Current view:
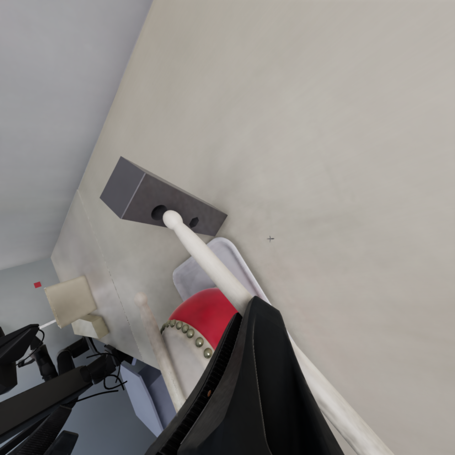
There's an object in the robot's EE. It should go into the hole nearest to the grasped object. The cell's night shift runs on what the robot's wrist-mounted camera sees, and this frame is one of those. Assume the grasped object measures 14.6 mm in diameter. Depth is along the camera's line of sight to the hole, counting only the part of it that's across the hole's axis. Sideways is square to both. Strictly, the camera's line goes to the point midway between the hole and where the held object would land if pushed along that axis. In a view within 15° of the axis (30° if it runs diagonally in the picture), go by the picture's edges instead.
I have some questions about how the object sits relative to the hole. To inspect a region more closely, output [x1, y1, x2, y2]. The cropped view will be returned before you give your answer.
[120, 190, 220, 290]
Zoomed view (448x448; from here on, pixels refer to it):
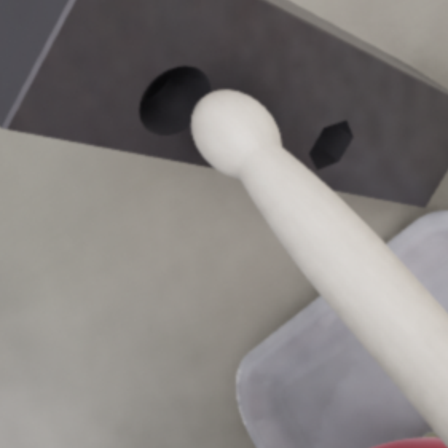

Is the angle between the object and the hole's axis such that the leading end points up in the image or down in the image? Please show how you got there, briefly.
Leading end at (207, 100)
50 mm back along its center line: (369, 288)
If it were straight, that would be at (388, 243)
The difference has a component of 47.5 px down in the image
At about 5.99 px/mm, that's 47.5 / 5.99 = 7.9 mm
Its tail end leans asin(7.9 / 50) = 9° that way, so its leading end points up in the image
Final answer: up

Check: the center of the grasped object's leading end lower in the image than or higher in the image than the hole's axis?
higher

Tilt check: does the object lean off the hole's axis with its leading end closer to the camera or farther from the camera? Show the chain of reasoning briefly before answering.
If it were straight, the object would be seen about 46° from end-on
It's seen about 56° from end-on
Its tail end leans 56 - 46 = 10° farther from the camera, so its leading end points closer to the camera
Final answer: closer

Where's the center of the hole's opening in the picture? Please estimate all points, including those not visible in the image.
(176, 101)

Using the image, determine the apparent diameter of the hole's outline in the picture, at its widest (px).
80 px

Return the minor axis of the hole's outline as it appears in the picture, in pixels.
59 px

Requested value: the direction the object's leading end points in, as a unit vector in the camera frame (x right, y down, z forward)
[-0.67, -0.68, 0.29]

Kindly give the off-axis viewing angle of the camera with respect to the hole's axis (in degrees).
45°

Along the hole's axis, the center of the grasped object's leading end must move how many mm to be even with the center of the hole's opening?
5.8 mm

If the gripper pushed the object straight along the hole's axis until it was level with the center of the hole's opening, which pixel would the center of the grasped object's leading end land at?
(189, 86)
